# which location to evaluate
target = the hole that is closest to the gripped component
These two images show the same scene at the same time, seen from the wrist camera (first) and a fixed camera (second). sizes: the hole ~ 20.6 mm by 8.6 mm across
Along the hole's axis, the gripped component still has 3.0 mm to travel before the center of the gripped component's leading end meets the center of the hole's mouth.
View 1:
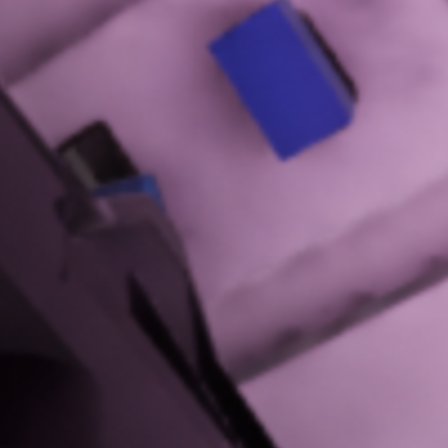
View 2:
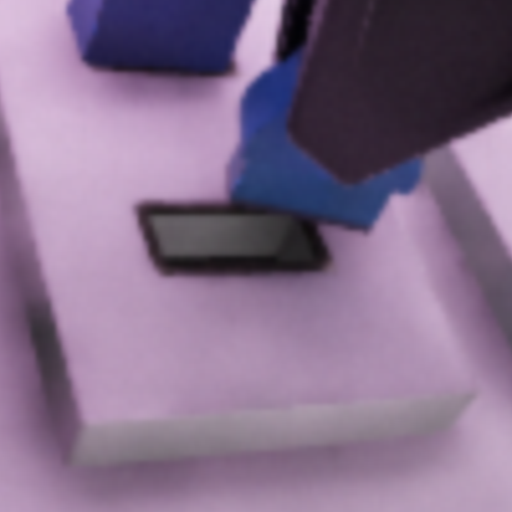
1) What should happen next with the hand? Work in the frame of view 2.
Turn the gripped component 15° counterclockwise, as seen from its rear end. Shift the gripped component 4.8 mm left and 7.9 mm closer to the camera. Then push it straight in.
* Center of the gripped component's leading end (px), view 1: (152, 228)
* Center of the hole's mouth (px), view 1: (112, 191)
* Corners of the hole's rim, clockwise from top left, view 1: (60, 154), (100, 128), (165, 229), (124, 253)
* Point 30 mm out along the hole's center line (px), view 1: (66, 236)
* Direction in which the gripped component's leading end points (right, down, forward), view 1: [0.30, -0.22, 0.93]
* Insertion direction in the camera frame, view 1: [0.29, -0.21, 0.93]
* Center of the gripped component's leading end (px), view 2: (298, 200)
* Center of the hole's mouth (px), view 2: (235, 237)
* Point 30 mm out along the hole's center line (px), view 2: (327, 46)
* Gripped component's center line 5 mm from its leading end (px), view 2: (312, 172)
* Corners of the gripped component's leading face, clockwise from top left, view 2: (225, 166), (364, 196), (369, 234), (227, 204)
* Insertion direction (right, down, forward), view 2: [-0.33, 0.65, 0.68]
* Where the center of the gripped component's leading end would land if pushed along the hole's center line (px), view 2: (289, 216)
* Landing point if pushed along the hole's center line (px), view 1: (155, 223)
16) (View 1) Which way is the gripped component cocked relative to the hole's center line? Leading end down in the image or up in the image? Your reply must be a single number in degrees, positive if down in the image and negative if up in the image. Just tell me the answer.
0
